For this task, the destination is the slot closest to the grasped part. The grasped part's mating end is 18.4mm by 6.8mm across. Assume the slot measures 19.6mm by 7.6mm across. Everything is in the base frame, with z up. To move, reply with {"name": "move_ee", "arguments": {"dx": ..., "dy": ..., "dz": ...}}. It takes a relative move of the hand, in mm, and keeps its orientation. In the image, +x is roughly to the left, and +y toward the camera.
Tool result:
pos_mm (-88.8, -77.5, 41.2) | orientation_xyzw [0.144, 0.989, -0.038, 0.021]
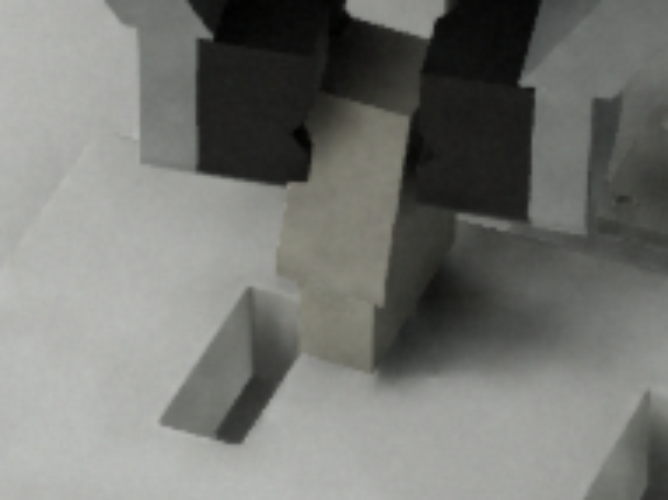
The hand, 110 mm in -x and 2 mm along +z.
{"name": "move_ee", "arguments": {"dx": -110.0, "dy": 0.0, "dz": 2.0}}
